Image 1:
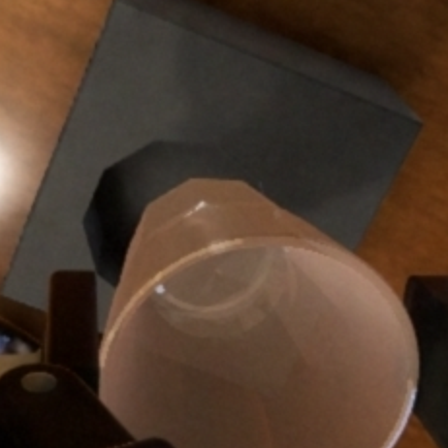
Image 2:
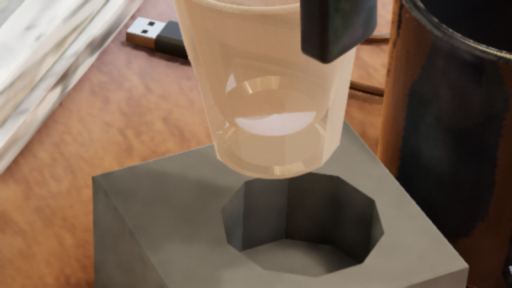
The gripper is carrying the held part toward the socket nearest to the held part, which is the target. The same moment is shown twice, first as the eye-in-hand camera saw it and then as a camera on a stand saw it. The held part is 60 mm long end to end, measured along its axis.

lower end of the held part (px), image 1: (208, 251)
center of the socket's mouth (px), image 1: (177, 229)
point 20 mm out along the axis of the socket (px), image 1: (178, 261)
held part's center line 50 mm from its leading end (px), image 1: (248, 359)
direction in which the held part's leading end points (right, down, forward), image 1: [-0.05, -0.35, 0.94]
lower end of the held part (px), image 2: (275, 143)
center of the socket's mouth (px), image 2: (302, 221)
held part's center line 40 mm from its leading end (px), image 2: (270, 21)
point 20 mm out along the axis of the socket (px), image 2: (306, 167)
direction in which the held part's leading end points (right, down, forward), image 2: [0.04, 0.81, 0.58]
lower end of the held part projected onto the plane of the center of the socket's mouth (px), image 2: (271, 221)
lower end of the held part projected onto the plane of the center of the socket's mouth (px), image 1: (203, 206)
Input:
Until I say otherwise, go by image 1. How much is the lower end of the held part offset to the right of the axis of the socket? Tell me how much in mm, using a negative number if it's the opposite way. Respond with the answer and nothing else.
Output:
7
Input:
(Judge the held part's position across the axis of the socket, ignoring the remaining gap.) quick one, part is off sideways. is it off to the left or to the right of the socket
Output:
to the right
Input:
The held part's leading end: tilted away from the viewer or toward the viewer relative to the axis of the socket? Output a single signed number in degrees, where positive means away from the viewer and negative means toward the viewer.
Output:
1
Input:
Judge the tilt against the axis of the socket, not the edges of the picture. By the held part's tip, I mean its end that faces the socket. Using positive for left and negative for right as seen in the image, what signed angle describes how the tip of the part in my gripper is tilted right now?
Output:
6°
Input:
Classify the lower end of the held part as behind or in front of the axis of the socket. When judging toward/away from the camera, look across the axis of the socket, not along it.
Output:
in front
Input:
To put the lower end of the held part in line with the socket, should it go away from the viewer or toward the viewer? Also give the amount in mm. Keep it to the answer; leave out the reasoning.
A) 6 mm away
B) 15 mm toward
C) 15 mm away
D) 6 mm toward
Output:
A
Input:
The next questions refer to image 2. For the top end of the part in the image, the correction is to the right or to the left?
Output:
right
